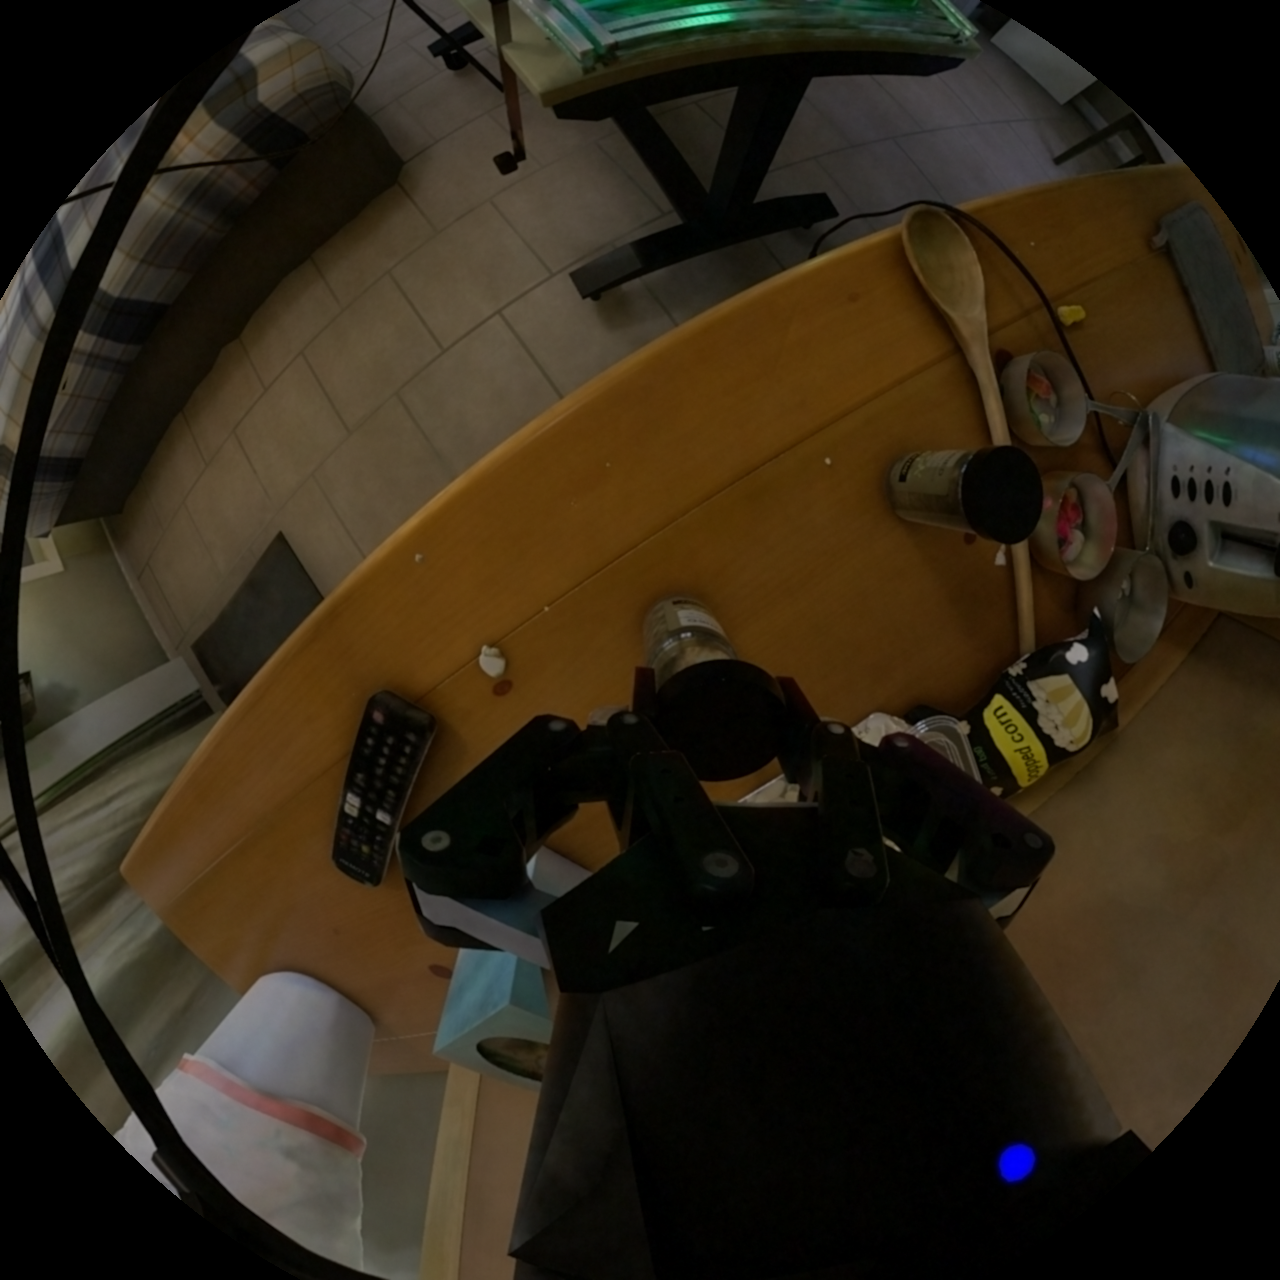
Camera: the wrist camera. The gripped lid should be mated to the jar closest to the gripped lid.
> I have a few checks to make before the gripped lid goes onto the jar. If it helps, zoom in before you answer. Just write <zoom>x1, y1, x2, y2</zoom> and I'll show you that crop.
<zoom>590, 570, 860, 840</zoom>
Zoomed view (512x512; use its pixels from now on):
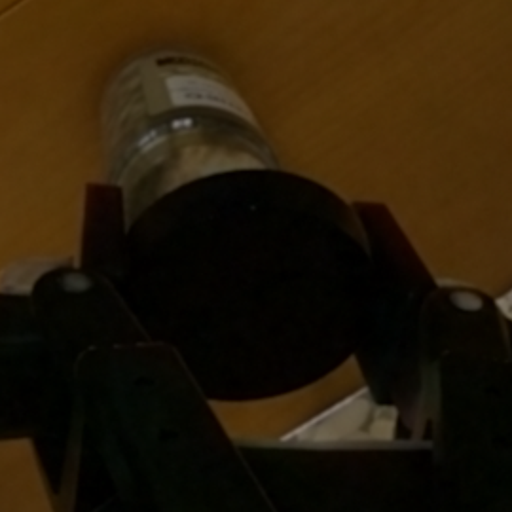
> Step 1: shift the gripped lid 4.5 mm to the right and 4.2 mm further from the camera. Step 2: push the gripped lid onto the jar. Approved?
Not yet. That move goes the wrong way. Tilt the gripped lid's tail end 7 degrees to the right and 13 degrees nearer to the camera, pivoting on its leading end. Move the gripped lid 4.5 mm to the left and 4.2 mm further from the camera. Then slide it straight on.
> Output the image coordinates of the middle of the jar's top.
(203, 229)
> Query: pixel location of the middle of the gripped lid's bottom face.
(243, 272)
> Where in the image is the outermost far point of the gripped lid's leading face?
(272, 355)
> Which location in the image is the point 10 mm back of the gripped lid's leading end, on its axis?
(248, 312)
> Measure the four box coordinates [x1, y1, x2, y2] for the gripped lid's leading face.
[114, 166, 368, 360]
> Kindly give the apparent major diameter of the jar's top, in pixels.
177
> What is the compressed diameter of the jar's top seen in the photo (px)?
160
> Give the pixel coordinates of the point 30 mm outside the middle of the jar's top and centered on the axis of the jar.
(224, 299)
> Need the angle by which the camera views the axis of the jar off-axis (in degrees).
25
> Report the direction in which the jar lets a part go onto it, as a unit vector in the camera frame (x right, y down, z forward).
[-0.01, -0.30, 0.95]
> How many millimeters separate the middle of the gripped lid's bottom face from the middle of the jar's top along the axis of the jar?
30.7 mm
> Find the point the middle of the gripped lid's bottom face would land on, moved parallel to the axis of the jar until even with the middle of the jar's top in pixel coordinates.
(218, 204)
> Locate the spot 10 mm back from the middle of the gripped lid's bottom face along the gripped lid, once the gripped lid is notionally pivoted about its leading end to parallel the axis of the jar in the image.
(252, 299)
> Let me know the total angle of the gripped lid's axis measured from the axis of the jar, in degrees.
15
